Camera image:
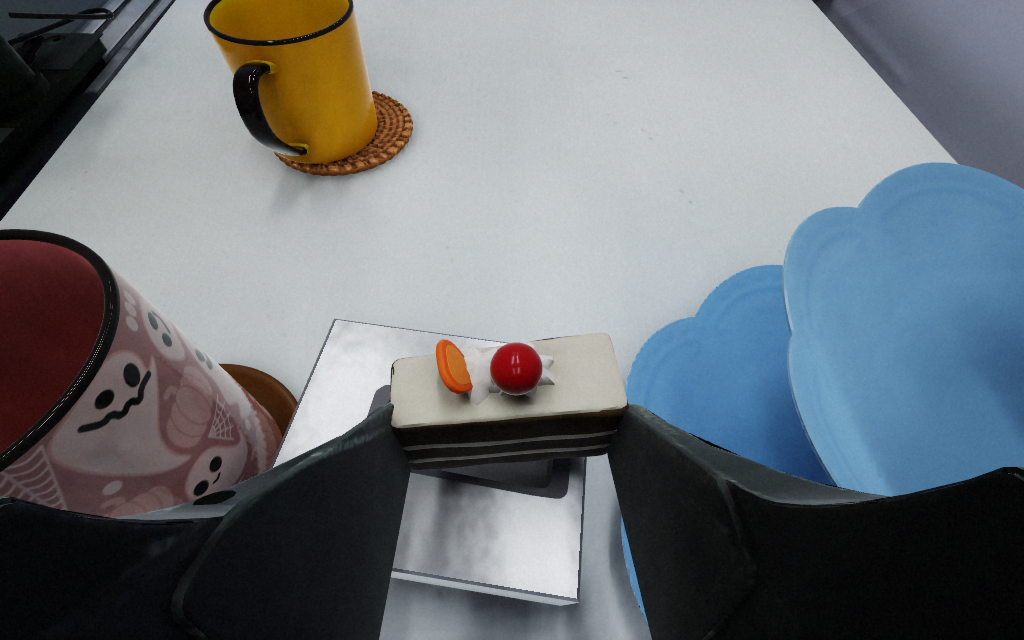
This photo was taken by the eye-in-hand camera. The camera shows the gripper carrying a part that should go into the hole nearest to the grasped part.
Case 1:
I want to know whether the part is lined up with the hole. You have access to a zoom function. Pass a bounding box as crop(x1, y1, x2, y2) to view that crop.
crop(160, 110, 690, 640)
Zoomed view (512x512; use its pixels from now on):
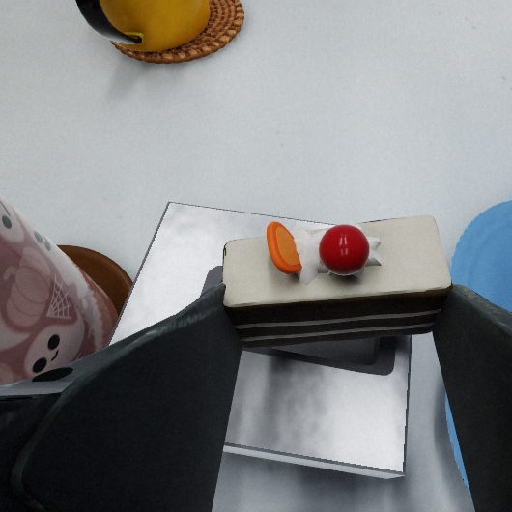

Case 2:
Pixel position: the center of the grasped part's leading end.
[334, 307]

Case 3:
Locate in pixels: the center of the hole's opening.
[296, 315]

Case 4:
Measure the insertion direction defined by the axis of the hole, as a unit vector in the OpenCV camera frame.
[-0.03, 0.55, 0.84]

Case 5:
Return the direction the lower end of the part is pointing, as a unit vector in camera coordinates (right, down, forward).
[-0.01, 0.59, 0.81]

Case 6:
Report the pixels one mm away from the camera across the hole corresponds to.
2.4

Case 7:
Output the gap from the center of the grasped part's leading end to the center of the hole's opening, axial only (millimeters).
24.7

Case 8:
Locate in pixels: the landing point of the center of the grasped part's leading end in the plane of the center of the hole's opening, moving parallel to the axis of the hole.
[333, 328]

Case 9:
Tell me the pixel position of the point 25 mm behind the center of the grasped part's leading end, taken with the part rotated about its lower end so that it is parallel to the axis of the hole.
[336, 279]

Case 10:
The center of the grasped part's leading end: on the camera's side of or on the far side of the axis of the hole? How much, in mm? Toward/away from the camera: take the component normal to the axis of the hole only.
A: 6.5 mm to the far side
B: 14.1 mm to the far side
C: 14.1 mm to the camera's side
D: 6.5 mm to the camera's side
D

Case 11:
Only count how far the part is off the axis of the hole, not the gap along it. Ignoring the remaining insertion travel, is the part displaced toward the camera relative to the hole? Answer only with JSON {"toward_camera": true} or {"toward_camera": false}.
{"toward_camera": true}

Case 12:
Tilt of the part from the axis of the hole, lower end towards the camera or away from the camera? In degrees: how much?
3° towards

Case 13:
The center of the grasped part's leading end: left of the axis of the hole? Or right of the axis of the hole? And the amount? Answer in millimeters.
14.3 mm right

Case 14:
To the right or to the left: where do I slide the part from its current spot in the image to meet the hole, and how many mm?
To the left, 14.3 mm

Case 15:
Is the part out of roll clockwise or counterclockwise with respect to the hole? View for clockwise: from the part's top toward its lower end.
counterclockwise

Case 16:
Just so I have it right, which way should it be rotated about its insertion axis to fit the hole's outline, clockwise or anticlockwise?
Clockwise
